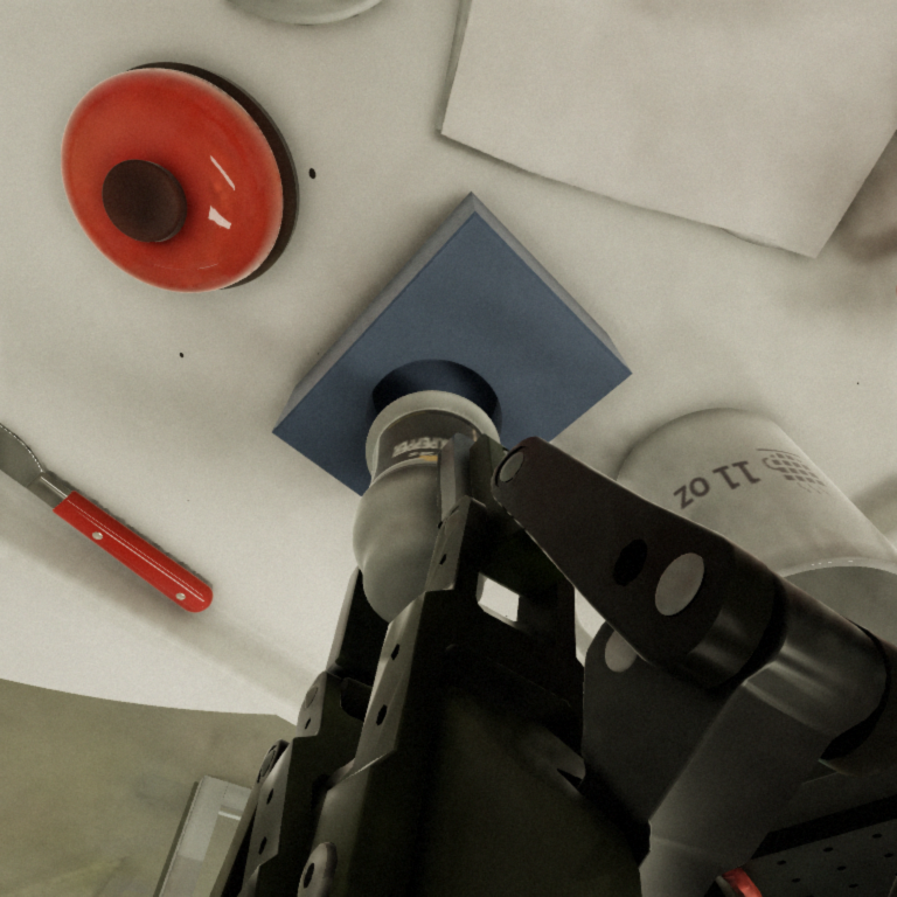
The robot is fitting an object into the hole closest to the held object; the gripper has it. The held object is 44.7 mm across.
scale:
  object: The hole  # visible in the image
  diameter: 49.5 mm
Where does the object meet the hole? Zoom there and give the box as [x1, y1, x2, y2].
[240, 250, 650, 660]
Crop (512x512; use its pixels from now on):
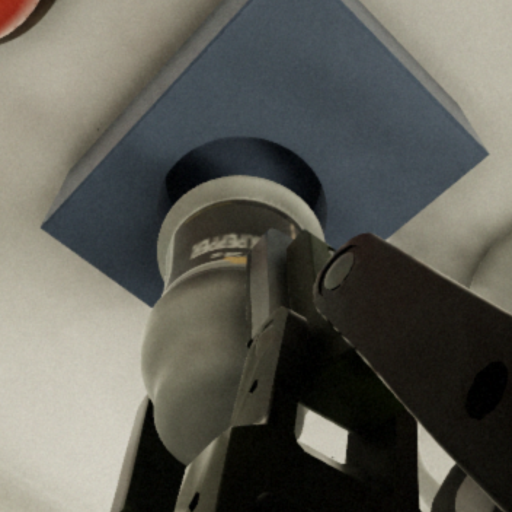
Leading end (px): (241, 252)
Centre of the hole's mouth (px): (242, 215)
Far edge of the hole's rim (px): (238, 286)
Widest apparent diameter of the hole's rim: 171 px
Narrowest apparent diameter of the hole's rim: 149 px
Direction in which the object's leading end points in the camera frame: [0.01, -0.45, 0.89]
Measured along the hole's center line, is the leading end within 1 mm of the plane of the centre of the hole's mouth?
No
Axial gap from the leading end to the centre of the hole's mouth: 20 mm
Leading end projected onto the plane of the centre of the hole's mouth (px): (243, 216)
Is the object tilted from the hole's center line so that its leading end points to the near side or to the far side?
Far side
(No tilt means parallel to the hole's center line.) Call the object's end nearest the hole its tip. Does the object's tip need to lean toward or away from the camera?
It needs to lean toward the camera.
